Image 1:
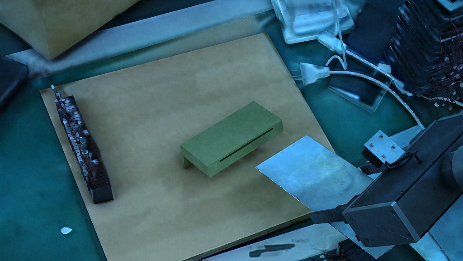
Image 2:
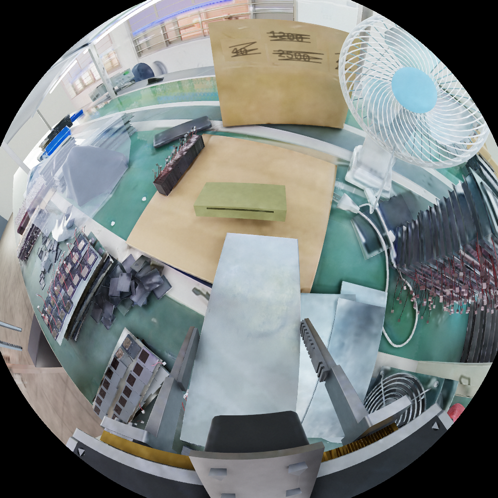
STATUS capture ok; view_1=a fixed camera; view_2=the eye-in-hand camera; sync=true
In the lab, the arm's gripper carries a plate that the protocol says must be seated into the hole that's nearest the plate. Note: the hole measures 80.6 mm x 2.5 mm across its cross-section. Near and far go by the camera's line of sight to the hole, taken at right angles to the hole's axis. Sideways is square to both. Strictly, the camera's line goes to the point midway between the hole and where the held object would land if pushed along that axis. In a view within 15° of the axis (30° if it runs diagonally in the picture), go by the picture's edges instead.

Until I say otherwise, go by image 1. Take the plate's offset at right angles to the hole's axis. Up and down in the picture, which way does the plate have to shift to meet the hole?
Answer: Down

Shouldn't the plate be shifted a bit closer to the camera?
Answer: Yes
